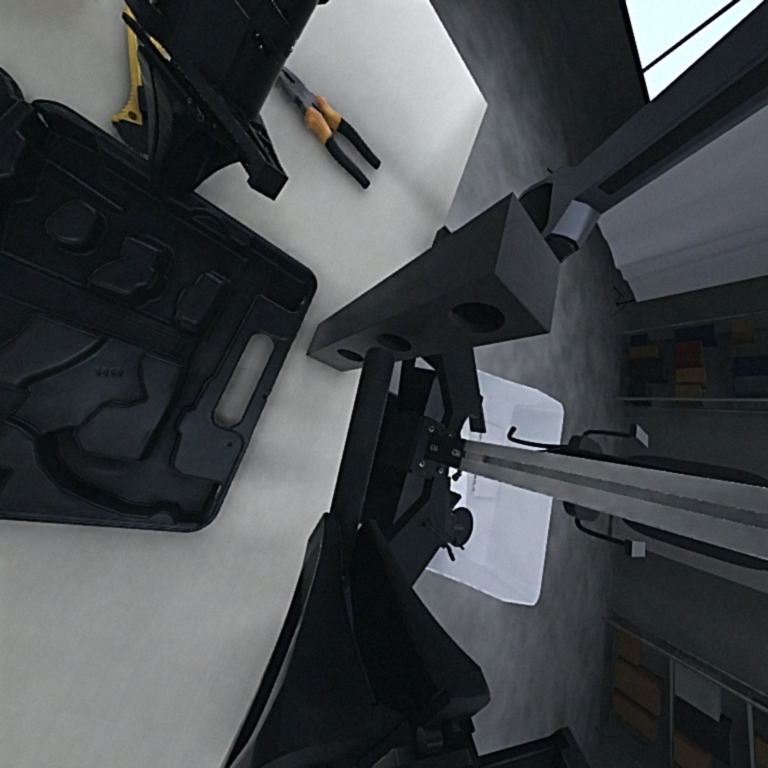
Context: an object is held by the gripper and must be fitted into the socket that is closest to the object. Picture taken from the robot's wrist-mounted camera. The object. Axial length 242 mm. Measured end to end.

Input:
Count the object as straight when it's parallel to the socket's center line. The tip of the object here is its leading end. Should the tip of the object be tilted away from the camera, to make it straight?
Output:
No
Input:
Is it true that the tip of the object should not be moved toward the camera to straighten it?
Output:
No
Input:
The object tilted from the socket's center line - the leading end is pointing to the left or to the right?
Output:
left
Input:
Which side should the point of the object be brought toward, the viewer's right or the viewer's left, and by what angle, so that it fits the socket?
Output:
The viewer's right, 4.7°
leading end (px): (380, 355)
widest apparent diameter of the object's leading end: 30 px
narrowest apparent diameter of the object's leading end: 17 px
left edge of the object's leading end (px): (366, 351)
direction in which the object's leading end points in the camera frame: [0.18, -0.86, 0.47]
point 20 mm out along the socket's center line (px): (386, 367)
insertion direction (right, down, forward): [0.29, -0.92, 0.24]
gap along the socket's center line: 13 mm
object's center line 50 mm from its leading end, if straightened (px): (359, 420)
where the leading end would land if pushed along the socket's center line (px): (386, 339)
